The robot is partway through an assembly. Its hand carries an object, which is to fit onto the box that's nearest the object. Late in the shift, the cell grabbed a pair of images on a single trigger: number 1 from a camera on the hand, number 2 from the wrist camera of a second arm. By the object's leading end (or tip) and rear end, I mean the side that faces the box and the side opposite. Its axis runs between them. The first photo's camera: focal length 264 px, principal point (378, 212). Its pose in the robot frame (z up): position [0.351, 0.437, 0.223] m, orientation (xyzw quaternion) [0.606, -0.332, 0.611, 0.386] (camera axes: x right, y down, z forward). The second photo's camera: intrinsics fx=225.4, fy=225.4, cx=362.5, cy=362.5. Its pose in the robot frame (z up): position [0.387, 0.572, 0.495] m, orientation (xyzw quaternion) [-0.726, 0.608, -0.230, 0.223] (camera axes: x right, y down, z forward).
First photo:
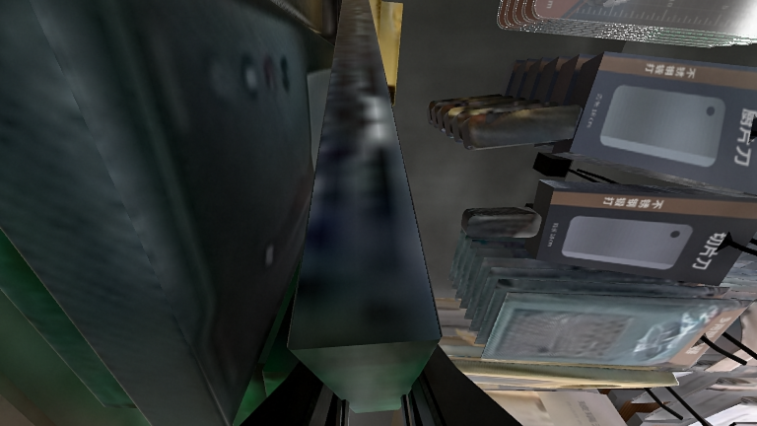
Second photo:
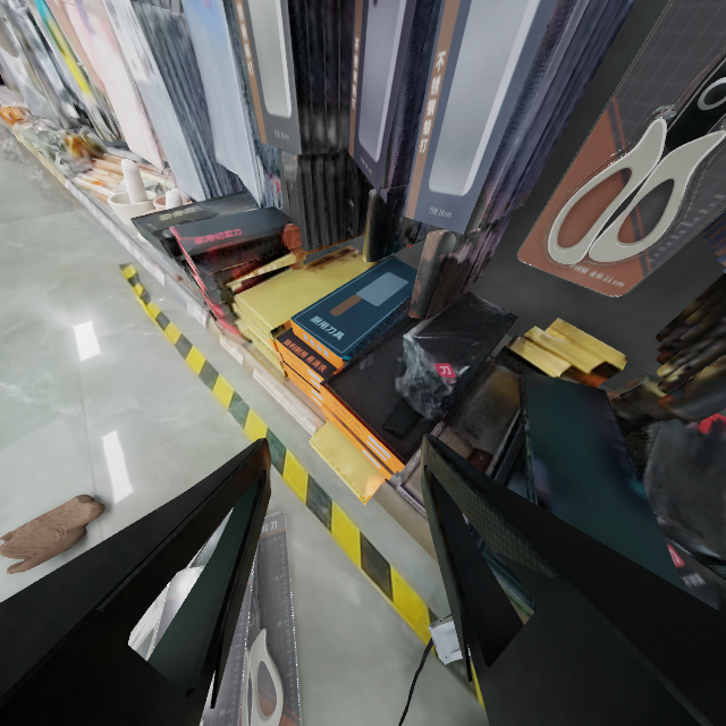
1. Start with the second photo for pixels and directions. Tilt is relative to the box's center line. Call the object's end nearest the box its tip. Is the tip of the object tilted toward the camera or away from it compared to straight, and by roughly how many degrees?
Away from the camera, 1.6°
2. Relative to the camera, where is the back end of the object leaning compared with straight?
Toward the camera
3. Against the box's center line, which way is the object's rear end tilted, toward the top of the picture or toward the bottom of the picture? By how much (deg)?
up, 6.6°
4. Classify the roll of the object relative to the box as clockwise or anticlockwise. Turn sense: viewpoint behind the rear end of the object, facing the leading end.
anticlockwise
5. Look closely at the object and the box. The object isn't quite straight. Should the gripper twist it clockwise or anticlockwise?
clockwise
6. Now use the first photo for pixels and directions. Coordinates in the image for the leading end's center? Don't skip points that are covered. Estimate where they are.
(346, 132)
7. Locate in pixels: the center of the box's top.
(320, 132)
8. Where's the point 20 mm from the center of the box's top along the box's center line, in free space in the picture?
(349, 134)
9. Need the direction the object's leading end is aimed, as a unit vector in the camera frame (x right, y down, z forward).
[-1.00, 0.06, -0.03]
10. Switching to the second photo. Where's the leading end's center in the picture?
(573, 477)
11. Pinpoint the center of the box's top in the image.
(563, 479)
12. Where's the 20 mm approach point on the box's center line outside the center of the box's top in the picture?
(576, 476)
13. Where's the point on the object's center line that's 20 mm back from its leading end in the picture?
(585, 471)
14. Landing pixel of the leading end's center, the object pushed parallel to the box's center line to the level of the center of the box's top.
(562, 479)
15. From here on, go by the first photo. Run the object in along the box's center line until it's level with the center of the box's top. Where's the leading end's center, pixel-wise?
(319, 130)
